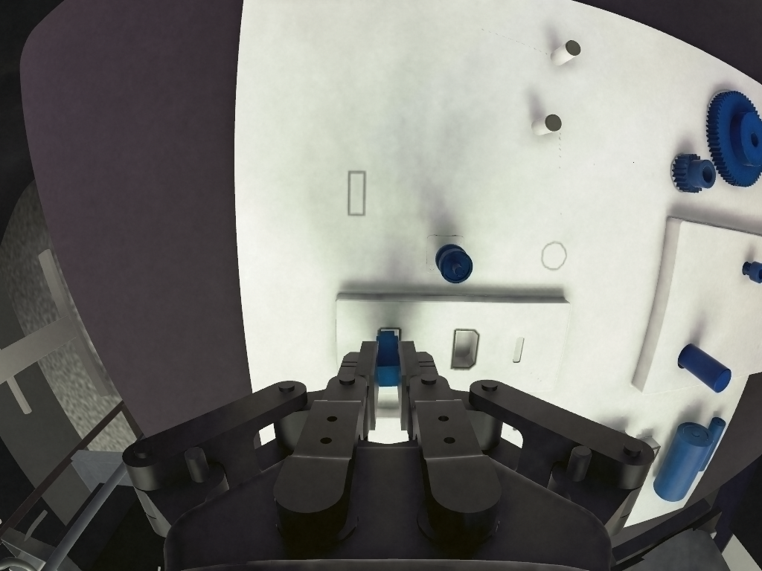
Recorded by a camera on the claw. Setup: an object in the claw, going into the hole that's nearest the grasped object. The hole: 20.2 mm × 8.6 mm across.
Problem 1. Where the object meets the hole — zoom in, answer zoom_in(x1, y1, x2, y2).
zoom_in(320, 280, 430, 390)
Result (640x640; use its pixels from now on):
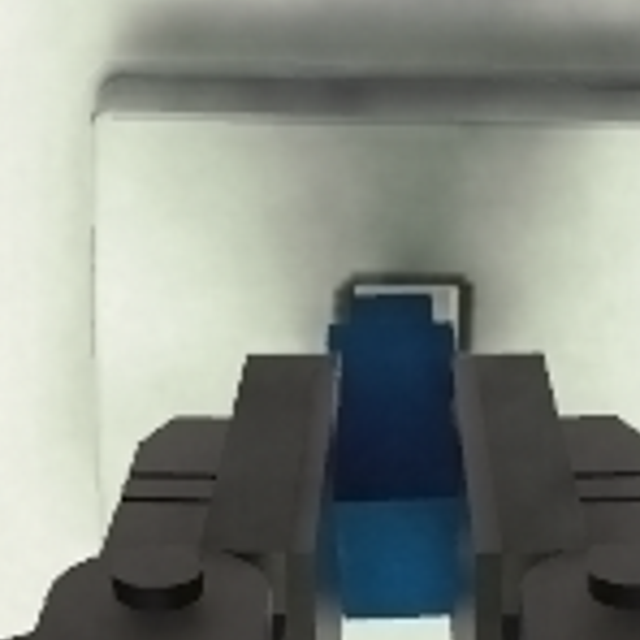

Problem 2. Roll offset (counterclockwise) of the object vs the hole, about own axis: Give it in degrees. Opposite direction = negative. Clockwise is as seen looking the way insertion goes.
6

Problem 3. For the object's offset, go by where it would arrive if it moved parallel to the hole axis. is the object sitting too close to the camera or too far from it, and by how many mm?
too close to the camera, 2.7 mm

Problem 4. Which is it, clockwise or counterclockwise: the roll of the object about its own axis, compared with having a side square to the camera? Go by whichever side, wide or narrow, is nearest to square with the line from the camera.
Counterclockwise

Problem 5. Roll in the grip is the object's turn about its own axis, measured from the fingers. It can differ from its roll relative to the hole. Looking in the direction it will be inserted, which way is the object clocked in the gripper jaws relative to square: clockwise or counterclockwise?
Counterclockwise

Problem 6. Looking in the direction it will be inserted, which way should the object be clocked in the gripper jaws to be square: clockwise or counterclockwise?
Clockwise

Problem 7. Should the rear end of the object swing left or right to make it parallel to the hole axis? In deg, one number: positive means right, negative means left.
0

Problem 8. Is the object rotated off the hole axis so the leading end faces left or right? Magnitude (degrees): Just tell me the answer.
0°
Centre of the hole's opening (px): (403, 399)
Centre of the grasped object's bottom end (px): (399, 394)
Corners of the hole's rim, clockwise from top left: (352, 285), (459, 286), (451, 507), (349, 506)
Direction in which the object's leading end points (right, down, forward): [0.01, -0.28, 0.96]
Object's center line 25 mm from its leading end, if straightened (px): (402, 550)
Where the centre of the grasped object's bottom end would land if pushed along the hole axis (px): (398, 369)
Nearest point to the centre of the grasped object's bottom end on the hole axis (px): (404, 425)
